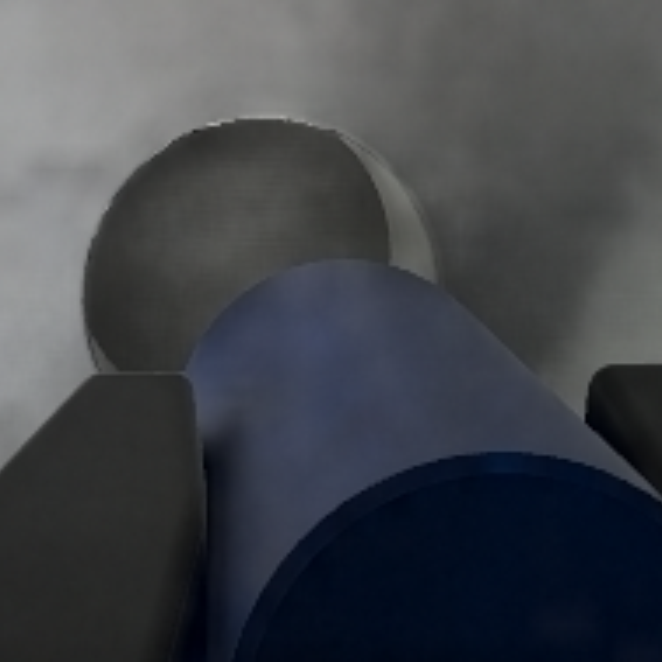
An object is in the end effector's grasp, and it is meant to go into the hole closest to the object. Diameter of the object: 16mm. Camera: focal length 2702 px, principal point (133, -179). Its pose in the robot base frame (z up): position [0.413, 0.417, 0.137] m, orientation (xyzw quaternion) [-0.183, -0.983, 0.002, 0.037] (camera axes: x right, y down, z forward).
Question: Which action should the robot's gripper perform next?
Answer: Swing the object's back end 3° right, pivoting on its leading end. Shift the object 3.5 mm left and 5.9 mm up in the image. Then push it straight in.
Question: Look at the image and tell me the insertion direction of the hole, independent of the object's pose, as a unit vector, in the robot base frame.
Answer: [0.00, 0.00, -1.00]
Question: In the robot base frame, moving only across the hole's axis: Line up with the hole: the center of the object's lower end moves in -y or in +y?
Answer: -y
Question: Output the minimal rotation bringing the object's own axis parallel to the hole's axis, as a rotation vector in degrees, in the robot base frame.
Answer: [-3, -2, 0]
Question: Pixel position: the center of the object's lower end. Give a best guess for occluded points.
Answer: (345, 432)
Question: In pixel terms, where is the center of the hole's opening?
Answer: (262, 296)
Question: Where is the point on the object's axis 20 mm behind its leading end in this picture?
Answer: (392, 523)
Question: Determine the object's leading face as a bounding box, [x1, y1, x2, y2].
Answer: [172, 258, 517, 606]
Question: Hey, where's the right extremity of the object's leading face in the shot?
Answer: (517, 431)
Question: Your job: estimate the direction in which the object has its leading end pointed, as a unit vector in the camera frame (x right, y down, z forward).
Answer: [-0.01, 0.05, 1.00]
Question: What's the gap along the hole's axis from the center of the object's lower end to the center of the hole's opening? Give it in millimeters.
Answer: Hard to tell from nearly end-on: probably 0 to 9 mm. A look from the side would settle it.
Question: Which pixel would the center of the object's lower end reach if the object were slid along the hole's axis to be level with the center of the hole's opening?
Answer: (336, 420)
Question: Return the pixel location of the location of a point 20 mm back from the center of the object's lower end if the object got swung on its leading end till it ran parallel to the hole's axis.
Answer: (421, 539)
